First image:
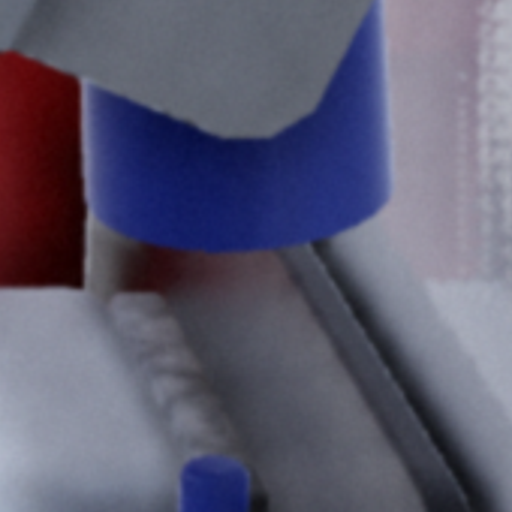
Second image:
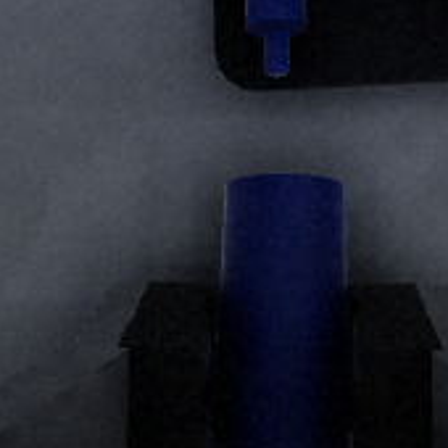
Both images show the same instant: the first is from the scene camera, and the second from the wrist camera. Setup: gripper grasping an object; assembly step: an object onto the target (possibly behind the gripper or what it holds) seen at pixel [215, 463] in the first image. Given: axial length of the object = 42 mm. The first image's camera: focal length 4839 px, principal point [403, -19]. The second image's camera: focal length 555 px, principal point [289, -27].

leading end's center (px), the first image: [240, 186]
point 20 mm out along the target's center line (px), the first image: [235, 158]
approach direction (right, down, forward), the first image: [-0.07, 0.96, 0.28]
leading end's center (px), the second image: [284, 187]
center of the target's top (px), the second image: [277, 74]
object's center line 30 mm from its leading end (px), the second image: [281, 430]
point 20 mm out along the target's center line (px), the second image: [283, 200]
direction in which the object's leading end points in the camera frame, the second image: [0.01, -0.85, 0.53]
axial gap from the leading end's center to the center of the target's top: 18 mm
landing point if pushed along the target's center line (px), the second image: [279, 75]
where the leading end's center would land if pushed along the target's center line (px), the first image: [222, 461]
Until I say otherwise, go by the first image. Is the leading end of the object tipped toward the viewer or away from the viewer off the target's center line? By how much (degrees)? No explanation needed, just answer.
away, 5°
